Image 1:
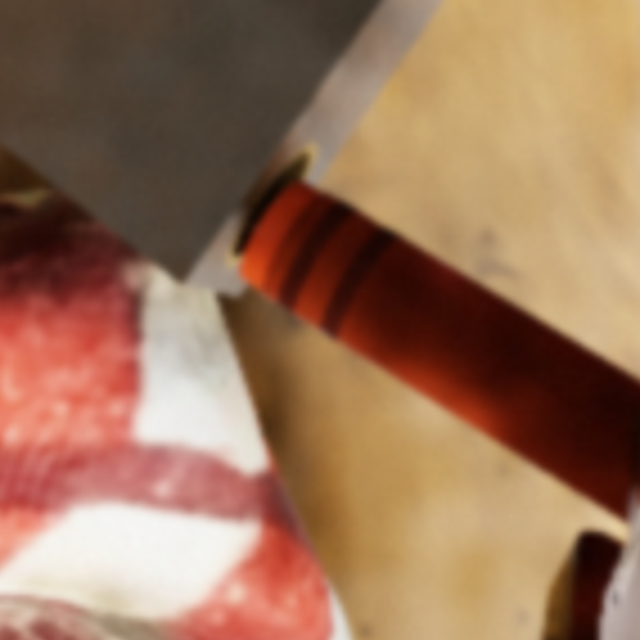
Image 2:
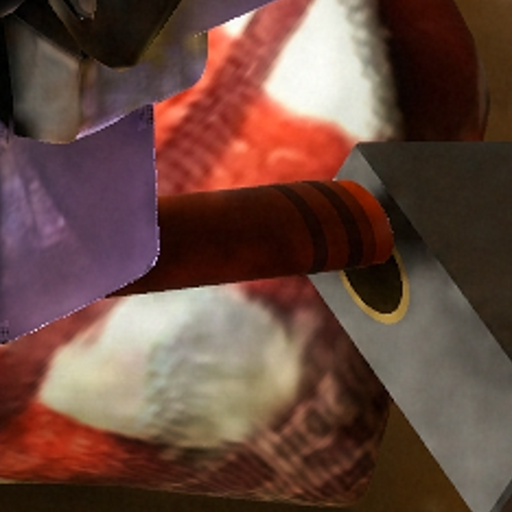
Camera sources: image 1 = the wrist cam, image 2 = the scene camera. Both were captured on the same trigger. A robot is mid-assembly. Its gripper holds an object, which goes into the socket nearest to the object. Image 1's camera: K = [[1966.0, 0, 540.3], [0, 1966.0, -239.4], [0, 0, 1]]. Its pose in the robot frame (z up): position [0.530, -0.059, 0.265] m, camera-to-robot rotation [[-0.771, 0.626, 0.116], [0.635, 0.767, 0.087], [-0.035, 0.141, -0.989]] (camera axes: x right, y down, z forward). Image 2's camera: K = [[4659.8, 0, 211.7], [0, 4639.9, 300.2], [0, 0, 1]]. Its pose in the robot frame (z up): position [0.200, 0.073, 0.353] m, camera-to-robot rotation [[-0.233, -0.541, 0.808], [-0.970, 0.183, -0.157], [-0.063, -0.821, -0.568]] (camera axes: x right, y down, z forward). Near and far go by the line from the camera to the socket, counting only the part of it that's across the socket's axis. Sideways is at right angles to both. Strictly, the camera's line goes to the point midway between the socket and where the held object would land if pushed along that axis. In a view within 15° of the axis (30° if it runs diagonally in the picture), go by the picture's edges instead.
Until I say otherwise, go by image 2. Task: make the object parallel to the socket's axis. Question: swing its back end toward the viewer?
No
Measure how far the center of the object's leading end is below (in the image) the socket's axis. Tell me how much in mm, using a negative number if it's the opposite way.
-5
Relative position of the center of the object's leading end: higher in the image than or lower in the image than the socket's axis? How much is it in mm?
5 mm higher
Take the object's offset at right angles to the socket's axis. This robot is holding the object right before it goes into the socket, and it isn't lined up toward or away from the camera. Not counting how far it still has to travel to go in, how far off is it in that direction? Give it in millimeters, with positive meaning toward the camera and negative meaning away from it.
+3 mm
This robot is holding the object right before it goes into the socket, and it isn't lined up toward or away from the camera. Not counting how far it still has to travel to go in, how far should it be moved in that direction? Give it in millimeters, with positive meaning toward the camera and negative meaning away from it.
-3 mm
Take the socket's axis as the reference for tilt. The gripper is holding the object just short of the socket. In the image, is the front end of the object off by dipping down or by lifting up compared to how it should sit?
up
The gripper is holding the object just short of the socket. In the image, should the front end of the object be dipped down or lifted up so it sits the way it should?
down
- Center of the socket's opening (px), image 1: (272,204)
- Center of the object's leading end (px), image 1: (268,226)
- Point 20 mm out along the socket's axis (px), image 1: (421,317)
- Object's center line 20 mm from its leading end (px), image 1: (432,327)
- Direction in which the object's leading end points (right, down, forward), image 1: [-0.85, -0.41, 0.34]
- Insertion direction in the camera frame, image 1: [-0.80, -0.49, 0.35]
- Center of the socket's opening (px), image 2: (369,265)
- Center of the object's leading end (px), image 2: (364,220)
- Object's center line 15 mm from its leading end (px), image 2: (264,231)
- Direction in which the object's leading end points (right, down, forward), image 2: [0.72, -0.09, 0.69]
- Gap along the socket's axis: 3 mm
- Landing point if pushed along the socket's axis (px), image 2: (385,220)
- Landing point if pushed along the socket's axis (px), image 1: (246,210)
